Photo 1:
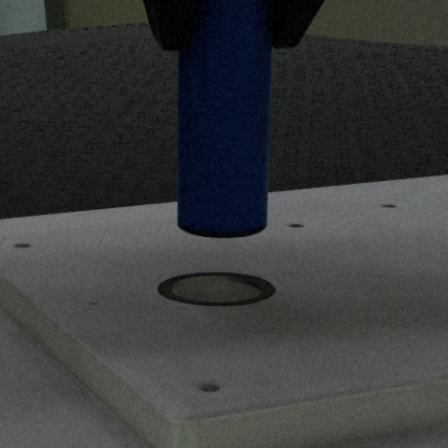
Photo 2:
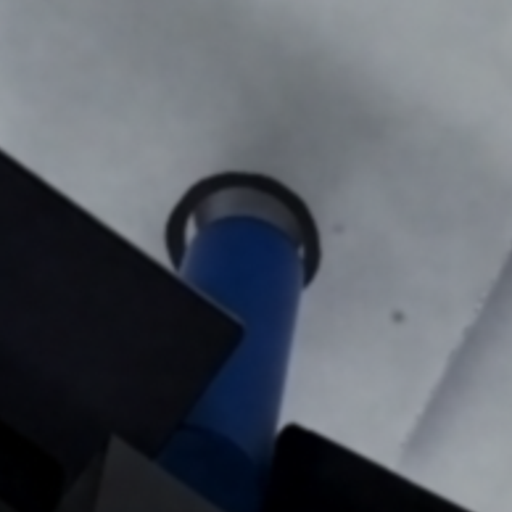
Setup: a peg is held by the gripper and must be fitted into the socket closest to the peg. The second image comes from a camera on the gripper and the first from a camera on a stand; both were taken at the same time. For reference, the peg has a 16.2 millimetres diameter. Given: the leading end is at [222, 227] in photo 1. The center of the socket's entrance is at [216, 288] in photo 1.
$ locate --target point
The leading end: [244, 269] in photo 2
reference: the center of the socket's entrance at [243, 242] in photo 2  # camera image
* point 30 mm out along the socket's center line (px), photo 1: [218, 128]
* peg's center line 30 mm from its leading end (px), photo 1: [224, 60]
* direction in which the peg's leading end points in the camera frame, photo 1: [0.01, 0.95, 0.31]
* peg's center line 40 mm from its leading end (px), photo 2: [199, 443]
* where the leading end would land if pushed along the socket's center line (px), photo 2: [255, 226]
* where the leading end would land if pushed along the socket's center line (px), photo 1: [220, 293]

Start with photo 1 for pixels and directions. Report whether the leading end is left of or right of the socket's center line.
right

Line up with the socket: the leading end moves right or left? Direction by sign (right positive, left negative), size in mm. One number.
-0.9

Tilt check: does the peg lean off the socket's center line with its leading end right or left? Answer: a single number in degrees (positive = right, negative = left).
0

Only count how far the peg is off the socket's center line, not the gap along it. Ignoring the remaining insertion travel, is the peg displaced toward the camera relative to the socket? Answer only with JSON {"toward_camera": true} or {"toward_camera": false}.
{"toward_camera": true}

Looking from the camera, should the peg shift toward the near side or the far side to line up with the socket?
Far side

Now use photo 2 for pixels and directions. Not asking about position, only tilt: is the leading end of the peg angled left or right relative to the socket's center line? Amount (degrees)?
0°
